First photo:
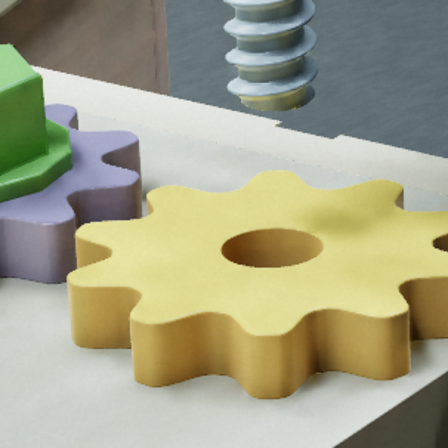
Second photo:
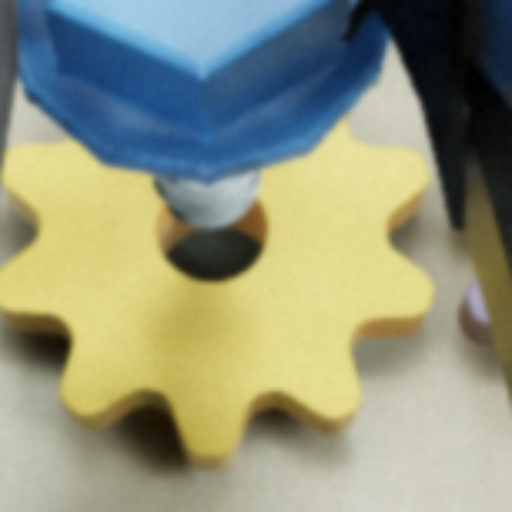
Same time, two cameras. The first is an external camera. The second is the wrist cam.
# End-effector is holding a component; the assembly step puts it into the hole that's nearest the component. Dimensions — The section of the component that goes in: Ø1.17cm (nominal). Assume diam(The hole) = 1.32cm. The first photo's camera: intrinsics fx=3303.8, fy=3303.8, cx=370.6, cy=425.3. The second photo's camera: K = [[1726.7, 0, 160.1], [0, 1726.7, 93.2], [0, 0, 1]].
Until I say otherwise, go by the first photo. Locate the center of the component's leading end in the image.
(273, 98)
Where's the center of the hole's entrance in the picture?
(272, 247)
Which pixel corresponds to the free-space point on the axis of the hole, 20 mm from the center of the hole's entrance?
(265, 102)
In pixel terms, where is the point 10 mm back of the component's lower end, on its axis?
(269, 24)
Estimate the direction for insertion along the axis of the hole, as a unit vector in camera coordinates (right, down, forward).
[0.03, 0.90, 0.44]
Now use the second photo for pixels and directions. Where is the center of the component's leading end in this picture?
(210, 185)
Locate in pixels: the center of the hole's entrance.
(211, 228)
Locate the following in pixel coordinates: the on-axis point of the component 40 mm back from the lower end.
(203, 25)
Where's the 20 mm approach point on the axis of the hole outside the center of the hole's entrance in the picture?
(209, 170)
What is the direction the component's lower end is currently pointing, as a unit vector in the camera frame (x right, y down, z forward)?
[0.04, 0.40, 0.92]
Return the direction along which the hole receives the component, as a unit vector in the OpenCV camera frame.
[0.04, 0.39, 0.92]
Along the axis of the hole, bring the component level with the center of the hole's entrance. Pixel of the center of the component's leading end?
(212, 242)
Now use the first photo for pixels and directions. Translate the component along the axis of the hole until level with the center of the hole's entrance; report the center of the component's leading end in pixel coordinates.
(279, 242)
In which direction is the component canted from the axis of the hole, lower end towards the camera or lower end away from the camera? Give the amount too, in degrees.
Away, 0.6°
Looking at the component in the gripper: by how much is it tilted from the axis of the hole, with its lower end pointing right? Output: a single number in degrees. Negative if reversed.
+0.2
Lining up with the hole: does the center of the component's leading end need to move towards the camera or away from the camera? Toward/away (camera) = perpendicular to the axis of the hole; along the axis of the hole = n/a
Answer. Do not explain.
Towards
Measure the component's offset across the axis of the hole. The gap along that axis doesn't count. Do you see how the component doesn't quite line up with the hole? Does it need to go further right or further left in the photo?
It needs to go further left.
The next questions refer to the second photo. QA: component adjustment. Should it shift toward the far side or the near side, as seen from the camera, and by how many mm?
Far side, 1.7 mm
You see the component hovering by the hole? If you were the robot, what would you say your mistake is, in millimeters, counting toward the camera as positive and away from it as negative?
+1.7 mm
